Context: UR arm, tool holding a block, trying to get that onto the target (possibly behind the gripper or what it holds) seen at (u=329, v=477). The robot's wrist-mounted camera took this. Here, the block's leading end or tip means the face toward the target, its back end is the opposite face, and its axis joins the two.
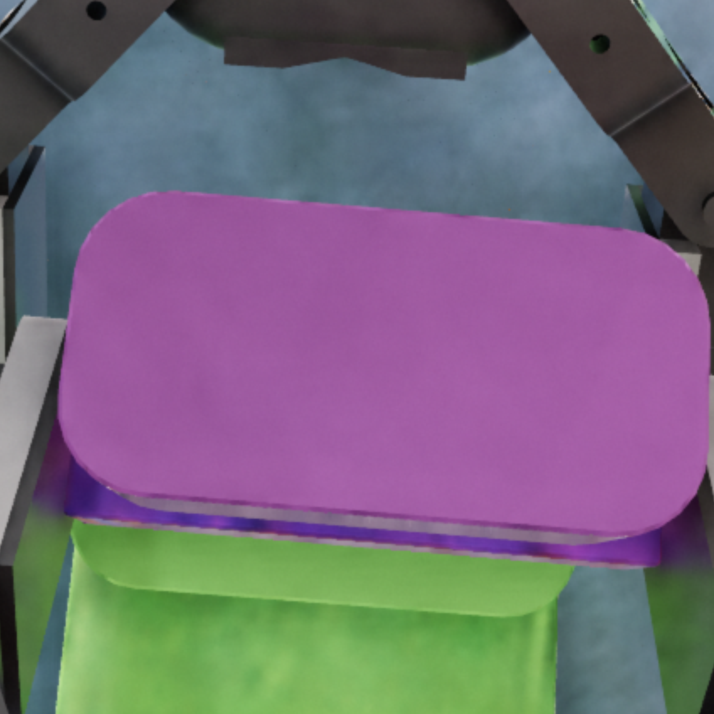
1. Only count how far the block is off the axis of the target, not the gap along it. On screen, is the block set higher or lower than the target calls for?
higher

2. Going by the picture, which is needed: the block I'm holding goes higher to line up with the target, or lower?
lower

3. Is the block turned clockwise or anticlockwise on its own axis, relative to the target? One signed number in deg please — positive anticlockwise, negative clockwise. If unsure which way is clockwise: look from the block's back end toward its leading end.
0

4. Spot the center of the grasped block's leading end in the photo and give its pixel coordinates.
(365, 410)

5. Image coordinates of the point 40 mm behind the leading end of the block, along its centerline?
(383, 363)

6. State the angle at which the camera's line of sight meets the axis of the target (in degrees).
4 deg

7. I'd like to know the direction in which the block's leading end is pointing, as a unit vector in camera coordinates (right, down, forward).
[-0.02, 0.27, 0.96]

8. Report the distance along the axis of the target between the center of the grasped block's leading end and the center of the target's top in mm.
Hard to tell when looking along the axis: probably 0 to 11 mm. A side view would help.

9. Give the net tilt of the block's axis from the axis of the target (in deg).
0 deg
